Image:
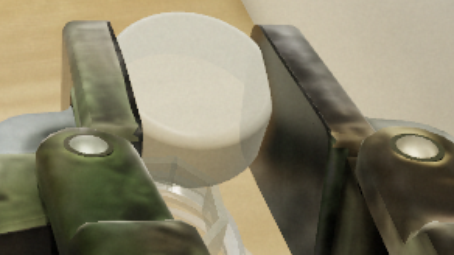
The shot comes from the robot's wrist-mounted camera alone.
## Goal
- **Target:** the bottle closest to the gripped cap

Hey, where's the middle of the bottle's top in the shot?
[164, 203]

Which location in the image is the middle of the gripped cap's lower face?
[179, 117]

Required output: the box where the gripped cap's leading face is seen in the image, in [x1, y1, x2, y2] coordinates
[97, 54, 263, 188]

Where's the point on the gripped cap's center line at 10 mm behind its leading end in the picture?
[189, 76]

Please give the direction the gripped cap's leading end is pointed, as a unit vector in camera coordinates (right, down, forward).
[-0.02, 0.70, 0.72]

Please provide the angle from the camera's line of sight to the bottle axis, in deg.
39

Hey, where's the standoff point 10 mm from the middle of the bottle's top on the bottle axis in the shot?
[172, 162]

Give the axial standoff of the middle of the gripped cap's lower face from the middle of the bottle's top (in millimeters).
13.9

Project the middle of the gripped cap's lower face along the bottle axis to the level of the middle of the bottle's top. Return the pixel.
[168, 175]

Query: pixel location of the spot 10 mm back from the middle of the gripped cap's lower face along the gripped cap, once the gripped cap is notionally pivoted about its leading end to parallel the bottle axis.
[189, 71]

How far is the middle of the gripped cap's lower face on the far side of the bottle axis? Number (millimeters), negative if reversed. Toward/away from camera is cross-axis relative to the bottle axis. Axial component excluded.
5.7

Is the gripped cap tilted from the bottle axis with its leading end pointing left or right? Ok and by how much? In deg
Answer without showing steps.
1° left

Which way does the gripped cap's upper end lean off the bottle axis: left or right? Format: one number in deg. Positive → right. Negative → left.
1

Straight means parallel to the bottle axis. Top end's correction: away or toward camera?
away

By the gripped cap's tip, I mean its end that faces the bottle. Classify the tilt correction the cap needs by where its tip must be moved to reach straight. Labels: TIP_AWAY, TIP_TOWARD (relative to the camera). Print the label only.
TIP_TOWARD
